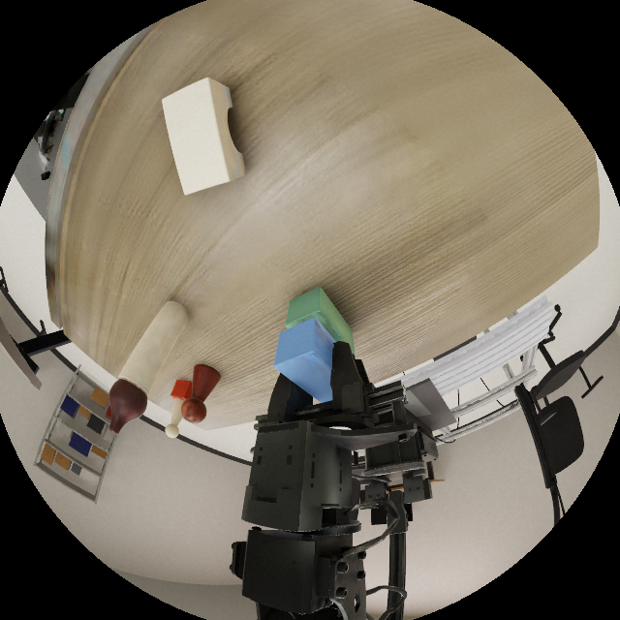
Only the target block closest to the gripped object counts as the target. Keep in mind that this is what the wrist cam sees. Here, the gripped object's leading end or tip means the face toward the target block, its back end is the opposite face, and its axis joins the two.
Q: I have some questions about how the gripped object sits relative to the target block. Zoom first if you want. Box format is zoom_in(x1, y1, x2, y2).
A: zoom_in(240, 260, 400, 420)
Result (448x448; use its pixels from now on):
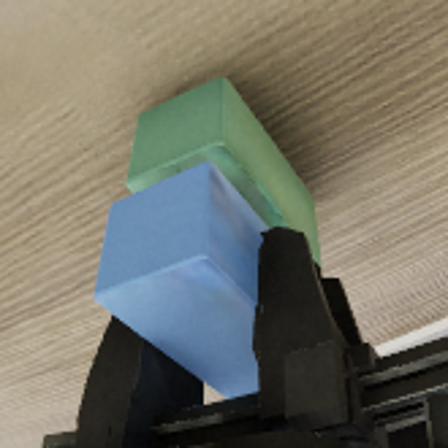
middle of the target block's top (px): (230, 231)
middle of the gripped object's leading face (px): (226, 253)
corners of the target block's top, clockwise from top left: (119, 186), (215, 140), (326, 269), (241, 300)
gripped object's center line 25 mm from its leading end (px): (225, 336)
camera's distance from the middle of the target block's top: 17.1 cm
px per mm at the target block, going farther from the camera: 2.4
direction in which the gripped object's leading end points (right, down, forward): [0.04, -0.65, 0.76]
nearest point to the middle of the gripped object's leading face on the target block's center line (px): (229, 263)
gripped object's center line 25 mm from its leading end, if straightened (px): (225, 336)
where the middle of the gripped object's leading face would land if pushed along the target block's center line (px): (227, 221)
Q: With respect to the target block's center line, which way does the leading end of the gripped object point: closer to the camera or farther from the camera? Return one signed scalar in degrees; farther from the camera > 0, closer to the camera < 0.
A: -0.3
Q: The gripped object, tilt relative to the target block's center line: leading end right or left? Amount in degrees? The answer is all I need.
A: left, 0.2°
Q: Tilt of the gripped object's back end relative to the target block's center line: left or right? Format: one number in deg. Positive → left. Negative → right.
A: -0.2
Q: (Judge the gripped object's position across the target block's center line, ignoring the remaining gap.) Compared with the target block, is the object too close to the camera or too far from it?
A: Too close
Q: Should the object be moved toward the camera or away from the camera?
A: away from the camera
